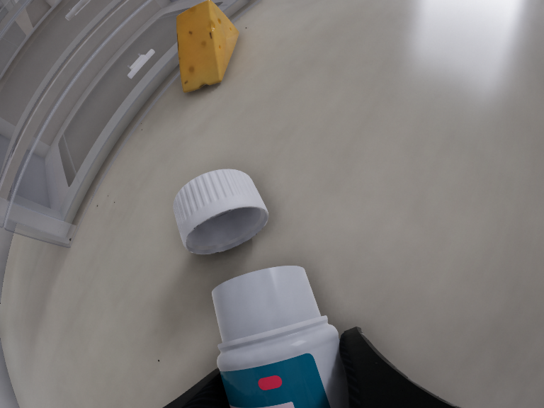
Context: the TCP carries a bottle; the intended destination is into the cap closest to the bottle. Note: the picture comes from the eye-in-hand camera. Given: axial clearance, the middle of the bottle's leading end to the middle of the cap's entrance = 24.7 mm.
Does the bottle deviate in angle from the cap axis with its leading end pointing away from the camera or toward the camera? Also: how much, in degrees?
5 degrees away
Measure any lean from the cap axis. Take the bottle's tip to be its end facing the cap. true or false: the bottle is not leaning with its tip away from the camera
false
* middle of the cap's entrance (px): (227, 233)
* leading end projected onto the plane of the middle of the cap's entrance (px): (230, 221)
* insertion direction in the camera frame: [-0.42, -0.80, 0.43]
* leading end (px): (259, 285)
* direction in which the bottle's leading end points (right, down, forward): [-0.27, -0.80, 0.53]
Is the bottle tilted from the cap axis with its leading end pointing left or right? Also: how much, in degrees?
9 degrees right
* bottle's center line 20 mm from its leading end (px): (276, 345)
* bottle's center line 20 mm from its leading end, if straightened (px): (286, 341)
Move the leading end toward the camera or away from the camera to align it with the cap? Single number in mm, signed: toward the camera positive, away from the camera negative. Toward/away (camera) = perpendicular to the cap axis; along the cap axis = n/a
-8.7
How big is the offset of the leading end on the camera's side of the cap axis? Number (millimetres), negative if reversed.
8.7
